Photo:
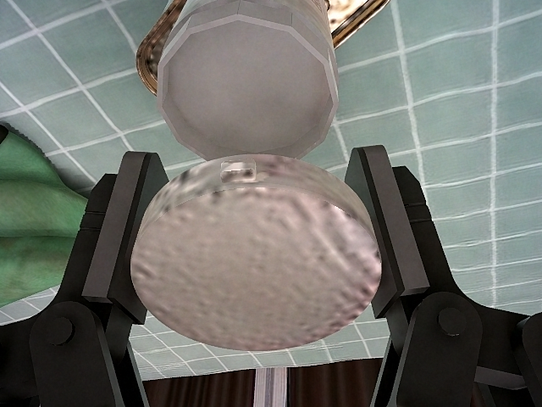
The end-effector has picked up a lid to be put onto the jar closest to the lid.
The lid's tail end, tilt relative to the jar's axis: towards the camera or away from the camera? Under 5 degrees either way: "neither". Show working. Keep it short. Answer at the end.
If it were straight, the lid would be seen about 53° from end-on
It's seen about 46° from end-on
Its tail end leans 53 - 46 = 7° towards the camera, so its leading end points away from the camera
Final answer: towards
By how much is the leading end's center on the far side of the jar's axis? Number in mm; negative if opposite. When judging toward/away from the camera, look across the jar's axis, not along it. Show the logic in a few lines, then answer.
Leading end at [257, 249], jar at [246, 105]
Gap along the axis ≈ 35.7 mm
Pushed straight on, it lands at [265, 151]
Its miss has a component of 43.1 px away from the camera
Scale that way ≈ 2.86 px/mm
Offset = 43.1 / 2.86 = 15.1 mm
Final answer: 15.1
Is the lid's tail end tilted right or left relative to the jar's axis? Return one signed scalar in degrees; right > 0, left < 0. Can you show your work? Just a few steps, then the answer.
Leading end at [257, 249]
10 mm back along its center line: [257, 282]
If it were straight, that would be at [254, 285]
The difference has a component of 2.1 px right
At about 4.52 px/mm, that's 2.1 / 4.52 = 0.5 mm
Its tail end leans asin(0.5 / 10) = 3° that way, so its leading end points left
Final answer: 3
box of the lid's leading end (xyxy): [140, 153, 372, 317]
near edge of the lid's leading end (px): [269, 153]
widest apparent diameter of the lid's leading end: 232 px
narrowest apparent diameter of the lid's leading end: 164 px
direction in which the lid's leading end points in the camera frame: [-0.02, -0.64, 0.76]
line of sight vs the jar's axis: 35 degrees
